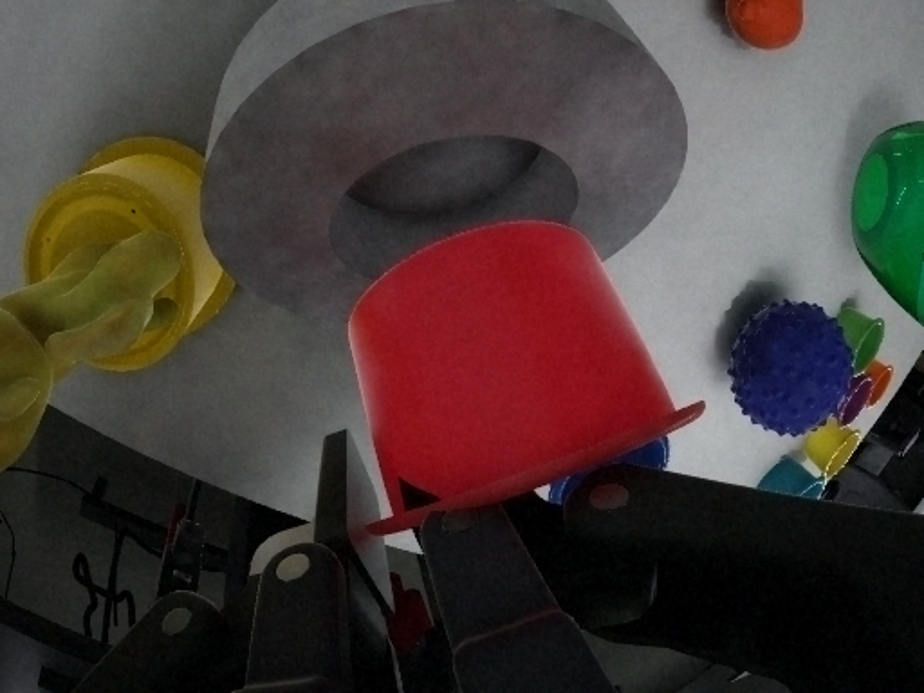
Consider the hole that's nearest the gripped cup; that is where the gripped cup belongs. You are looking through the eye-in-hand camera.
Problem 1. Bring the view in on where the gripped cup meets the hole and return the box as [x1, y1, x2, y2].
[180, 10, 740, 570]
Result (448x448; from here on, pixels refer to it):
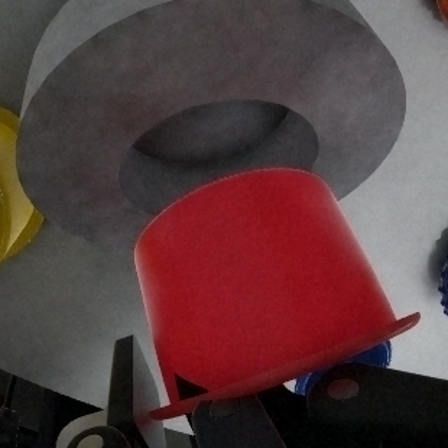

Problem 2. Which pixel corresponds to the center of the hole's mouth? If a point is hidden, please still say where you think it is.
(221, 172)

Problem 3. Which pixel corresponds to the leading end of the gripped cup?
(233, 226)

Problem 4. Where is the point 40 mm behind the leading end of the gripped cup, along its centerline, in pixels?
(284, 364)

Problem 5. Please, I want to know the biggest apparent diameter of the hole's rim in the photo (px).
203 px

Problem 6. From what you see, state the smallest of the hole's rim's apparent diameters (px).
115 px

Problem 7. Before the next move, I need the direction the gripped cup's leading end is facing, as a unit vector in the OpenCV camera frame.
[-0.31, -0.89, 0.32]

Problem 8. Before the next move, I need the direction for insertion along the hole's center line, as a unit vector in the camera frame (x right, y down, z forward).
[-0.20, -0.93, 0.32]

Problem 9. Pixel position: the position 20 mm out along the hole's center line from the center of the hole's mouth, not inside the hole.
(235, 231)

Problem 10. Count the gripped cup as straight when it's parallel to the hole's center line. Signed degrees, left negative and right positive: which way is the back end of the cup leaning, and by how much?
+7°

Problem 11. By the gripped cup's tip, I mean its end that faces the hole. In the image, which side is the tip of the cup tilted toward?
Left
